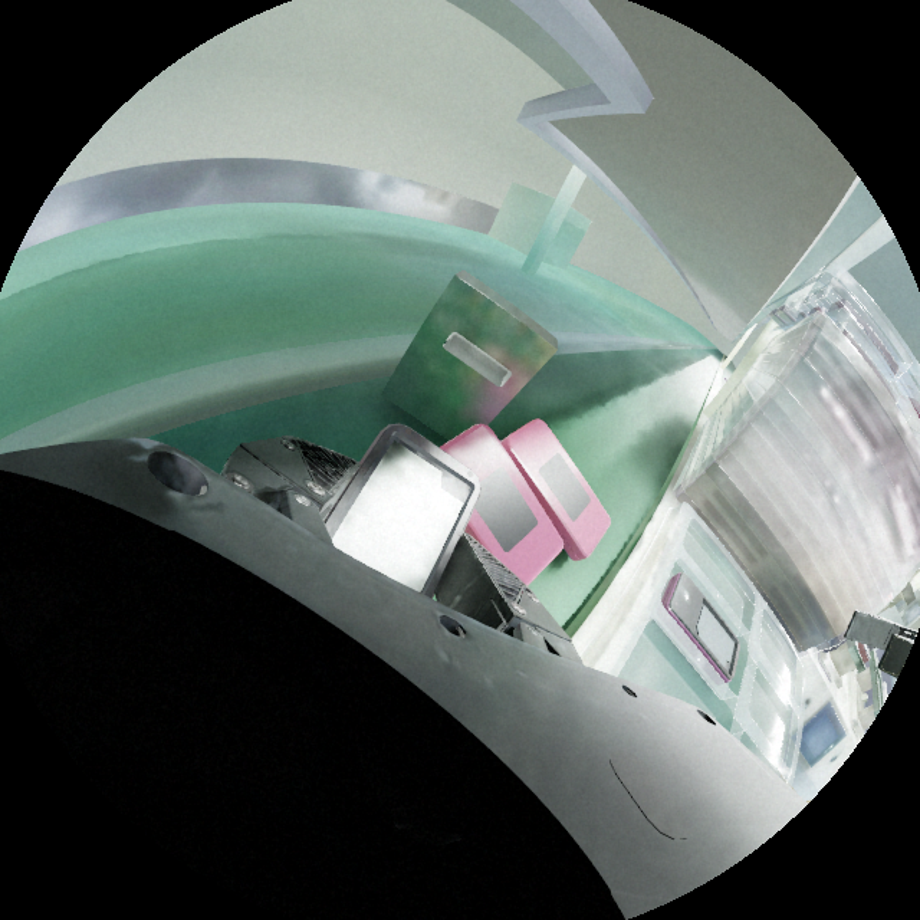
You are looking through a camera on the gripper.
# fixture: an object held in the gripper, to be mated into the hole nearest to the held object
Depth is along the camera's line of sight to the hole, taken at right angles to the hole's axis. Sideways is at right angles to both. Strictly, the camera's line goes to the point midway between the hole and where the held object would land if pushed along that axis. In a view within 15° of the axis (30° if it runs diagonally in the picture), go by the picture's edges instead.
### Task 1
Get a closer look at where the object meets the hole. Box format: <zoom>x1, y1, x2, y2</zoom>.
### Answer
<zoom>210, 270, 570, 630</zoom>
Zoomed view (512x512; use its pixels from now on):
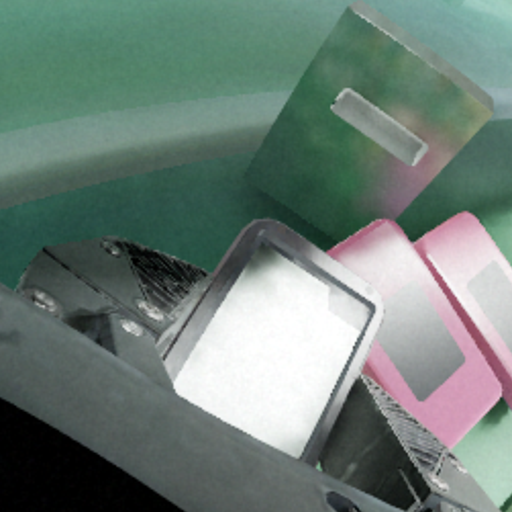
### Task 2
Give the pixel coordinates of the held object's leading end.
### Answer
[321, 259]
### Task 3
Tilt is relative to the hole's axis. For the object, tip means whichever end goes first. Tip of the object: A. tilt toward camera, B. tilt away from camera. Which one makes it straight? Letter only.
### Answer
B
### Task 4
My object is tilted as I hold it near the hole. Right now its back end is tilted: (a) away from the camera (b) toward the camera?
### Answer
a
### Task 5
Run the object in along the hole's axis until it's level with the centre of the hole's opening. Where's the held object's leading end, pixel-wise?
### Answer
[384, 126]
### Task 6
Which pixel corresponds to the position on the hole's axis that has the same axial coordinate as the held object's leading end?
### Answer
[313, 260]
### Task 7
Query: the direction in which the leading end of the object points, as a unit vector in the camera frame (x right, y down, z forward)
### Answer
[0.40, -0.77, 0.50]
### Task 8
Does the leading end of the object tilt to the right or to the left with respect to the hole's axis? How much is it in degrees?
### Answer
right, 3.7°
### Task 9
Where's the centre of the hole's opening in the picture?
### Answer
[379, 127]
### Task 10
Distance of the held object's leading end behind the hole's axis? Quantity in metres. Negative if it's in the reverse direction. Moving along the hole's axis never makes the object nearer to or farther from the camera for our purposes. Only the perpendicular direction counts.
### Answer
-0.002
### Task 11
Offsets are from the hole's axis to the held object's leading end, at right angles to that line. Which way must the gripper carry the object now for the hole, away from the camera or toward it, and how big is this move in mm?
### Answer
Away from the camera, 2 mm.
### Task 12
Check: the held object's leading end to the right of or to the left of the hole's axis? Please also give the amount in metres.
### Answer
right, 0.002 m
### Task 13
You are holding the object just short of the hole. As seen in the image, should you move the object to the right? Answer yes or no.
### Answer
No
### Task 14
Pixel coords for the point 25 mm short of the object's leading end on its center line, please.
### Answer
[286, 321]
